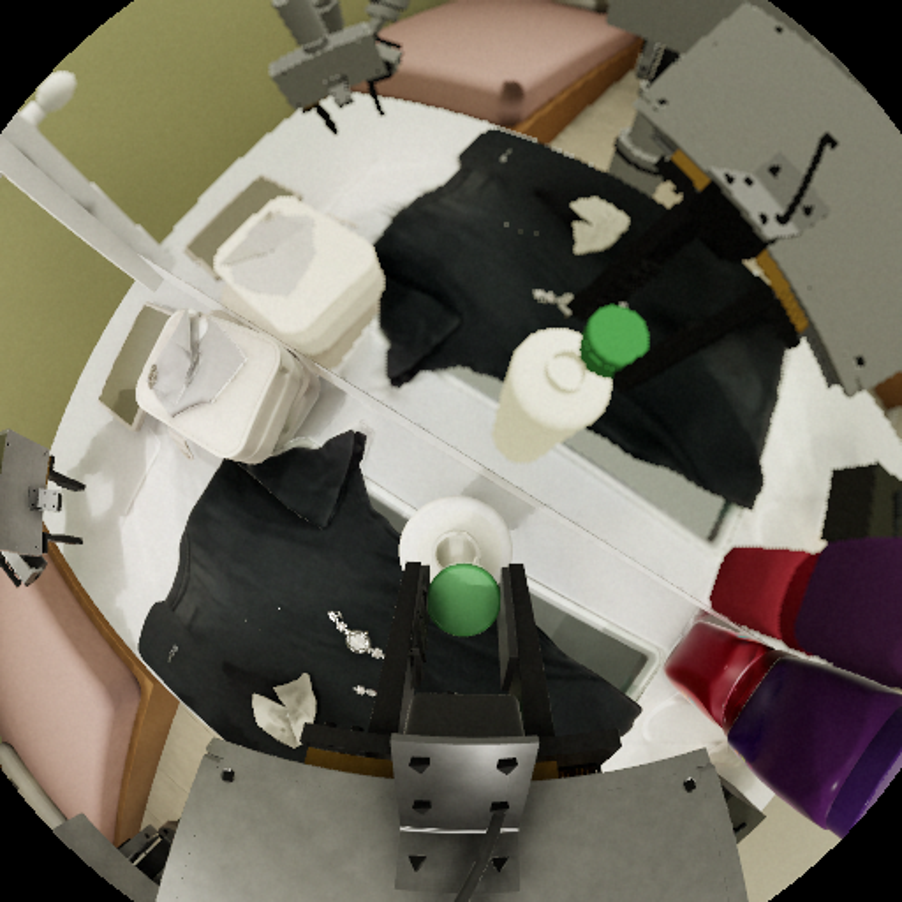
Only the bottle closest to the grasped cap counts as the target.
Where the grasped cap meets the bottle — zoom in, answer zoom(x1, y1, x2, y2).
zoom(360, 500, 560, 700)
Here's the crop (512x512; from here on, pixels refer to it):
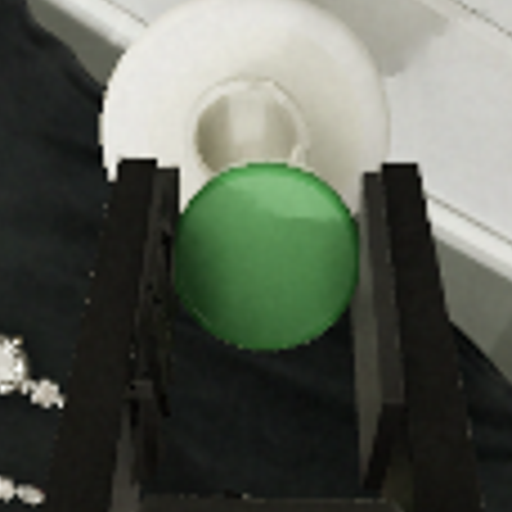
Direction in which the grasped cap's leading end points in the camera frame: [0.03, 0.25, 0.97]
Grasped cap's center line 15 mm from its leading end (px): [266, 250]
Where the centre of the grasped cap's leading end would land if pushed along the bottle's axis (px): [266, 219]
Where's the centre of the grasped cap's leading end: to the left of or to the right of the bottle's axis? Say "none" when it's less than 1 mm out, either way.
Right
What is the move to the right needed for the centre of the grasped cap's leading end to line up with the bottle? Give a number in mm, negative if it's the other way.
-4.4
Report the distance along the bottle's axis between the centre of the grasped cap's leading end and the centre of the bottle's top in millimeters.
Unclear from nearly end-on: roughly 12 to 33 mm. A side view would settle it.
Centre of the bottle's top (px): [245, 142]
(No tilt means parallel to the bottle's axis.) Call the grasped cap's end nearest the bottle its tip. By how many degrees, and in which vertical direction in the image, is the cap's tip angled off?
6° down
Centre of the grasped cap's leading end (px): [266, 239]
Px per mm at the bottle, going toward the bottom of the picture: 4.8
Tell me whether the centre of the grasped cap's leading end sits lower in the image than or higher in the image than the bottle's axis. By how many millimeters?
16.3 mm lower
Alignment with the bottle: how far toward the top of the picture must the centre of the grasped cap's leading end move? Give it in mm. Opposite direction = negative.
16.3
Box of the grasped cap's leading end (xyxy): [182, 156, 350, 321]
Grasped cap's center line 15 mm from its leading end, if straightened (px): [266, 259]
